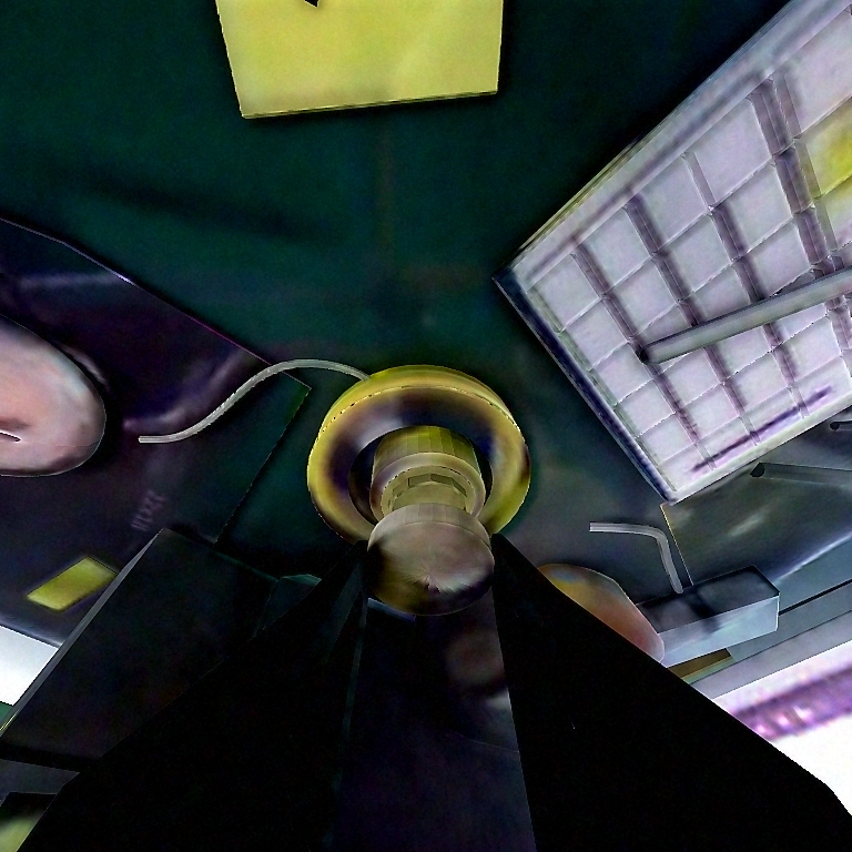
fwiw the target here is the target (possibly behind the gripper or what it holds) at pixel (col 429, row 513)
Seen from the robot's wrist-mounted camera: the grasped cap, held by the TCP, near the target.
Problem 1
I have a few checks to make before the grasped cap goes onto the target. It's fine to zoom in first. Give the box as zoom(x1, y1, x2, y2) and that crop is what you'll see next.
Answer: zoom(270, 310, 560, 600)
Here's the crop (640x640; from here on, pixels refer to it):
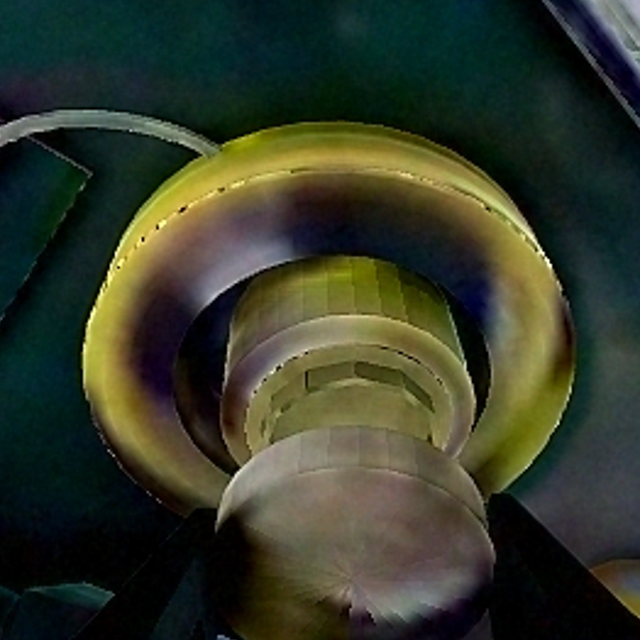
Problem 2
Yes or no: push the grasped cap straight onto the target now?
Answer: No. Swing the grasped cap's rear end 3 deg right and 5 deg away from the camera, pivoting on its leading end. Shift the grasped cap 1.0 mm right and 10.8 mm away from the camera. Then slide it straight on.
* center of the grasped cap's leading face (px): [351, 533]
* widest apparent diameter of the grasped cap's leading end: 270 px
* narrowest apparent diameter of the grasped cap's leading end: 200 px
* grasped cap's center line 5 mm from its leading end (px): [352, 560]
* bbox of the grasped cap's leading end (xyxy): [216, 424, 486, 626]
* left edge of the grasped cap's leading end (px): [217, 539]
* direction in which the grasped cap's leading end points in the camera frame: [0.00, -0.44, 0.90]
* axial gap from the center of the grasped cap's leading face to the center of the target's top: 27.6 mm
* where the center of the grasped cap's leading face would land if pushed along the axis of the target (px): [342, 406]
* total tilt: 6 deg
